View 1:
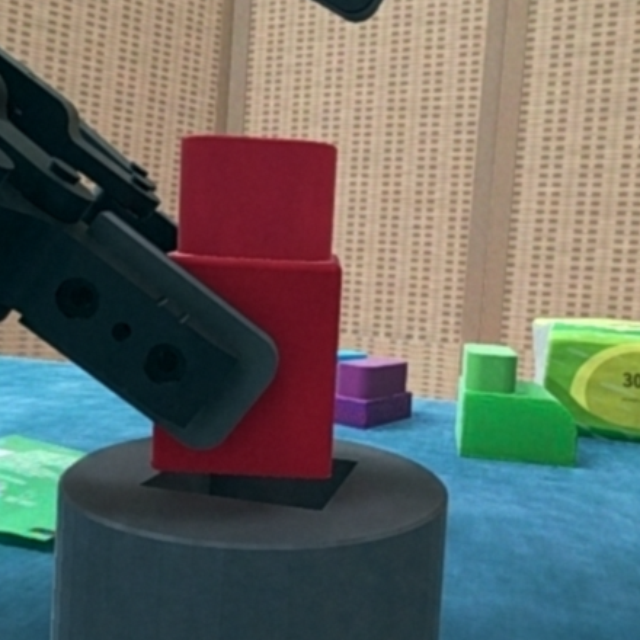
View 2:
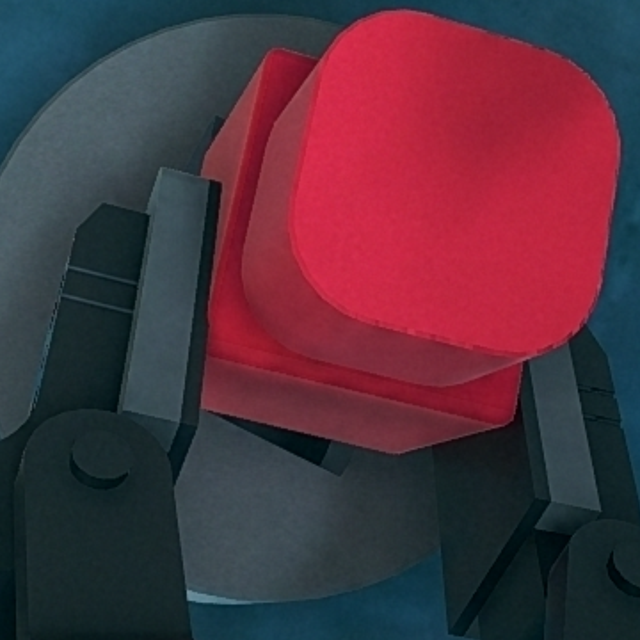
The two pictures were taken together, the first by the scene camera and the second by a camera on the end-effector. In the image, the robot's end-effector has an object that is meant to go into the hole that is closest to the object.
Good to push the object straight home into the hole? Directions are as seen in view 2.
No. Swing the object's back end 5° to the left, pivoting on its lower end. Roll it 14° clockwise, as seen from its back end. Shift the object 2.6 mm to the left and 2.3 mm toward the top of the picture. Then push it straight in.

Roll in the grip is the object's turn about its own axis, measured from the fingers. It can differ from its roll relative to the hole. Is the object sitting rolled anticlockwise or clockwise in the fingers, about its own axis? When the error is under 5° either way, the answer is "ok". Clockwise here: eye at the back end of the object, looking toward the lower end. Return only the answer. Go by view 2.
ok

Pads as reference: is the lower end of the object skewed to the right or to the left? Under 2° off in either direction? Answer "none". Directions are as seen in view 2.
none
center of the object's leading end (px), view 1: (250, 444)
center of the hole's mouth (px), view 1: (258, 472)
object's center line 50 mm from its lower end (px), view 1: (260, 187)
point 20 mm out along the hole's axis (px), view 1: (264, 373)
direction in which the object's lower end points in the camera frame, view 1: [-0.05, 0.99, 0.13]
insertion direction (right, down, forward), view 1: [-0.06, 1.00, 0.03]
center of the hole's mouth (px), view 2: (276, 291)
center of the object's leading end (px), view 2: (303, 300)
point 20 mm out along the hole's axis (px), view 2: (298, 254)
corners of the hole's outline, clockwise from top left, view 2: (214, 114), (453, 235), (341, 477), (87, 351)
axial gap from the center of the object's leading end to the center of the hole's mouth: 6.2 mm
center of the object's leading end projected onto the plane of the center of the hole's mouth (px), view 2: (297, 310)
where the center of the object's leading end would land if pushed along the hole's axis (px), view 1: (248, 476)

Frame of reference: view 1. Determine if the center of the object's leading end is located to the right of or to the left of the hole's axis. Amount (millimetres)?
left, 2.0 mm
